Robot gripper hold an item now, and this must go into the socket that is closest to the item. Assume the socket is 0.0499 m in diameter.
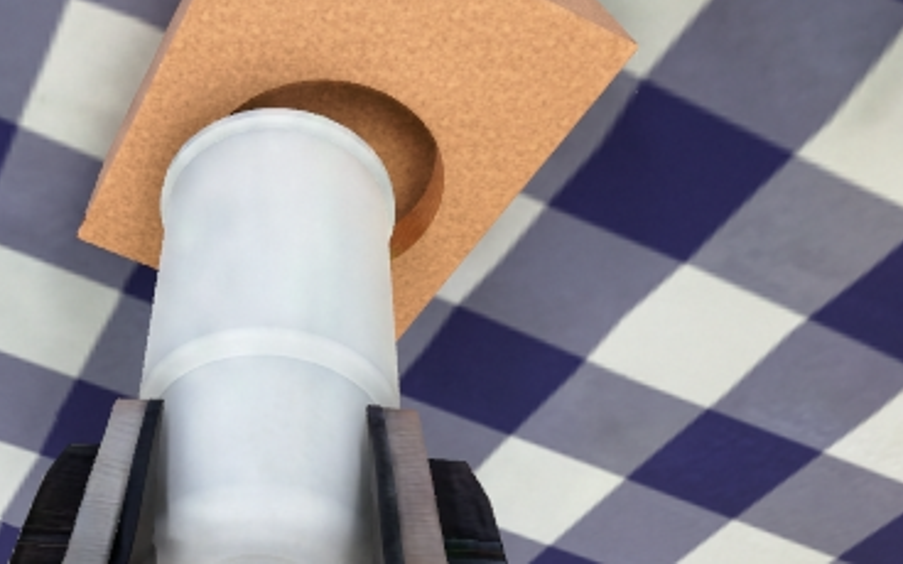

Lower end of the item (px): [277, 205]
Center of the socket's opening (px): [320, 186]
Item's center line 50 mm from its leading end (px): [267, 428]
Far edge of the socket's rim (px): [321, 278]

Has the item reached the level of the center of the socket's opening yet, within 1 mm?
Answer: No
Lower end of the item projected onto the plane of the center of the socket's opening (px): [277, 183]
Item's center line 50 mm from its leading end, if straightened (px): [272, 426]

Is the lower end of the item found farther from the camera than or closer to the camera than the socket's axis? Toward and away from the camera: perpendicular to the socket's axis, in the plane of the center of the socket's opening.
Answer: Closer

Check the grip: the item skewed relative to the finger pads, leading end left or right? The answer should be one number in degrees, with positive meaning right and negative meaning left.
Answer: -0.3

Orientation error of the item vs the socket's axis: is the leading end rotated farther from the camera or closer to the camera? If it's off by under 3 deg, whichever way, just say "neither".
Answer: neither
